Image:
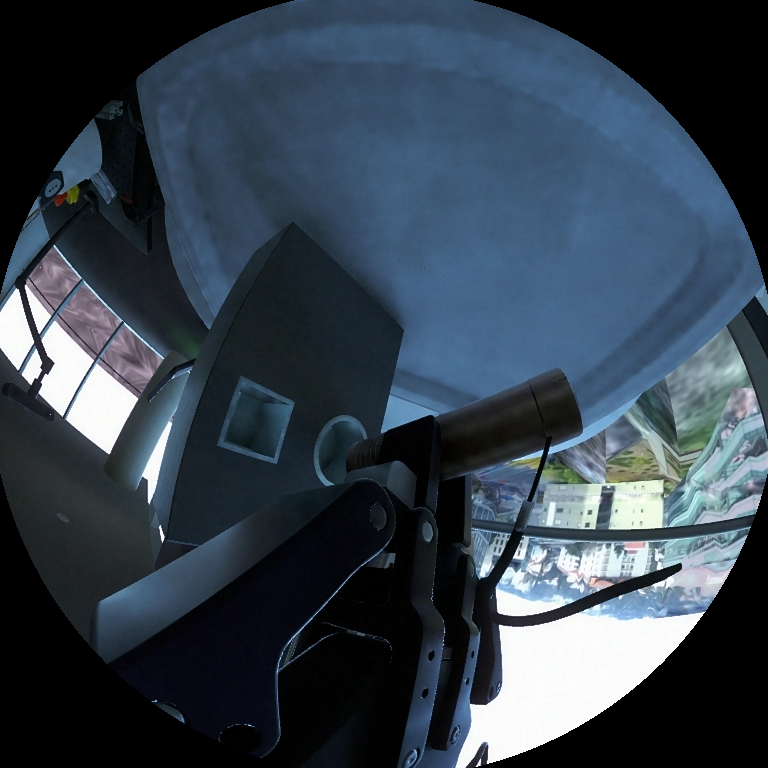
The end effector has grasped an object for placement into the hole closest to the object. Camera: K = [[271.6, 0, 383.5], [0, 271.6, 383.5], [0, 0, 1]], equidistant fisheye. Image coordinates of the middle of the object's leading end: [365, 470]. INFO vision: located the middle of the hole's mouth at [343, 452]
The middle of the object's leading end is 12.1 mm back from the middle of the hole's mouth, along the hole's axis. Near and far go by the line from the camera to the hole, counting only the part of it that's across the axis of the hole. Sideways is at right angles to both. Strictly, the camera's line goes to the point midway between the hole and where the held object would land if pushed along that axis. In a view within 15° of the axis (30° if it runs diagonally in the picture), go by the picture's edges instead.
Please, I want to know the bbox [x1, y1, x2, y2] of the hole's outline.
[318, 420, 365, 484]

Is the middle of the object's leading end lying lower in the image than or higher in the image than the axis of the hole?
lower

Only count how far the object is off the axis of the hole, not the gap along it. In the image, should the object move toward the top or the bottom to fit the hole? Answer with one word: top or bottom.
top

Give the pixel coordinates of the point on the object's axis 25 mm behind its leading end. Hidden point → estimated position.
[412, 457]

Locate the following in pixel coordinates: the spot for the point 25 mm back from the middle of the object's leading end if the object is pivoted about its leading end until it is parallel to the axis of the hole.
[412, 480]

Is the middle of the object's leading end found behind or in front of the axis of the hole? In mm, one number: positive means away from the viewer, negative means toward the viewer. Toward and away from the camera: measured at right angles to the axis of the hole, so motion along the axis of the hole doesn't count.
4.0

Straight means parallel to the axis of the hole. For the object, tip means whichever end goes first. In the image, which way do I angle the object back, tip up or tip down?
Tip up

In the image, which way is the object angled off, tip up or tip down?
Tip down

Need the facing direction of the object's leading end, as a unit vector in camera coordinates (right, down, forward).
[-0.81, 0.38, 0.46]
